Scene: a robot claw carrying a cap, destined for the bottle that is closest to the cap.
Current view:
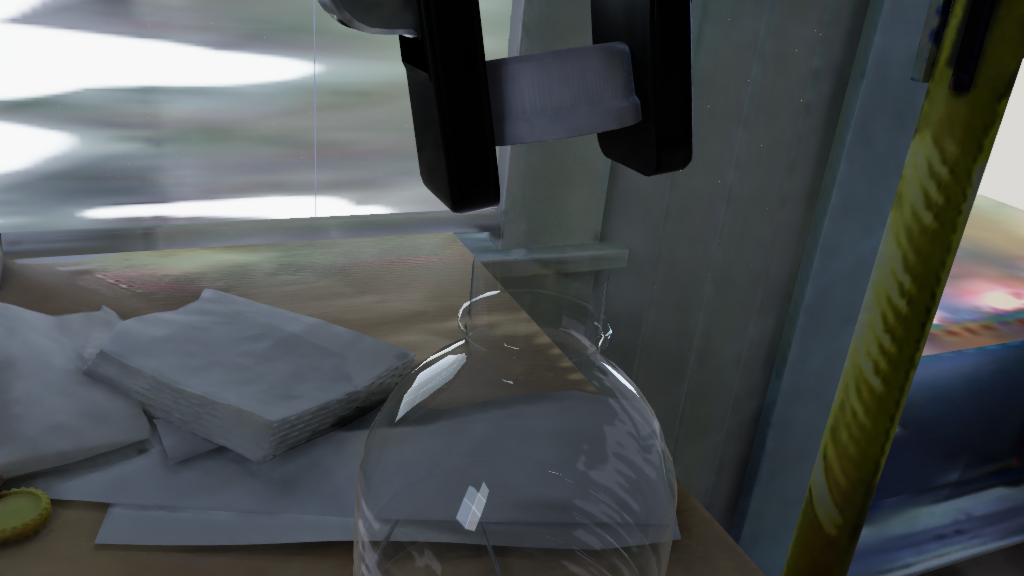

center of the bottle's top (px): (535, 317)
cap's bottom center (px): (552, 132)
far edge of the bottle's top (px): (539, 286)
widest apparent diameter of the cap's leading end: 180 px
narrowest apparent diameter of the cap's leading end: 16 px
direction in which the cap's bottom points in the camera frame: [0.14, 0.95, 0.26]
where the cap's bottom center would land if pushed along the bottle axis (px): (530, 322)
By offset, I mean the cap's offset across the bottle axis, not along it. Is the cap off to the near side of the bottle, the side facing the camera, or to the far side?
near
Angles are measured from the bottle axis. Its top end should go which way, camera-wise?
Toward the camera.
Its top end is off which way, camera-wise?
Away from the camera.
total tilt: 16°
